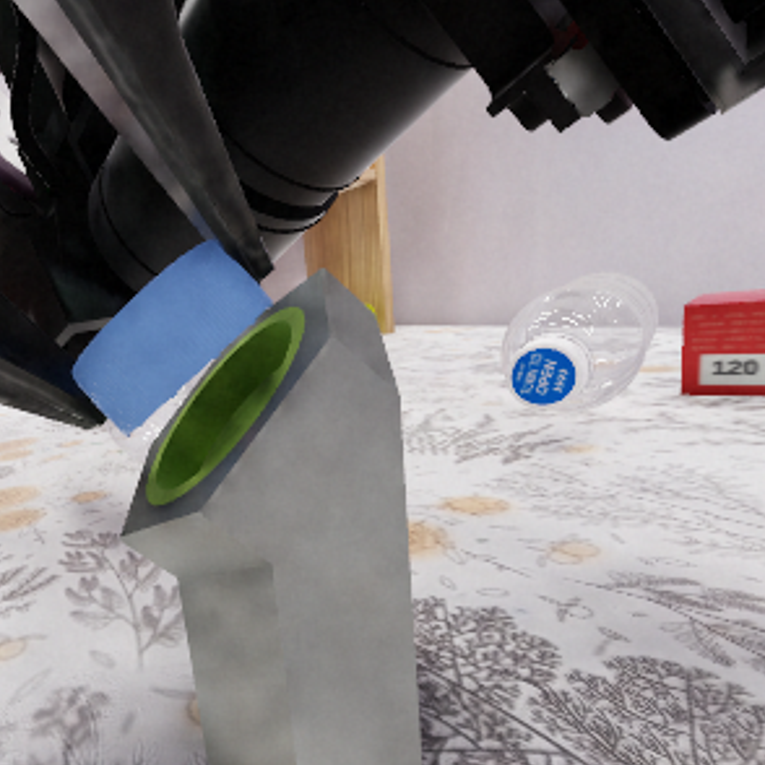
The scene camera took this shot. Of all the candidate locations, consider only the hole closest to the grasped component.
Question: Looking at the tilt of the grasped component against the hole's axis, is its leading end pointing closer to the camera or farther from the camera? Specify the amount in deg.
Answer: 11 degrees closer

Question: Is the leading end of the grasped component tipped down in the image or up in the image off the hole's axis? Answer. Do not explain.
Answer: Down
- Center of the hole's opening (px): (219, 403)
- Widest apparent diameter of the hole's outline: 210 px
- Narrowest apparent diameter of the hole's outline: 55 px
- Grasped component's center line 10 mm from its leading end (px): (158, 325)
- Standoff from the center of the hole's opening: 6.3 mm
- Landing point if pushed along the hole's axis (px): (228, 394)
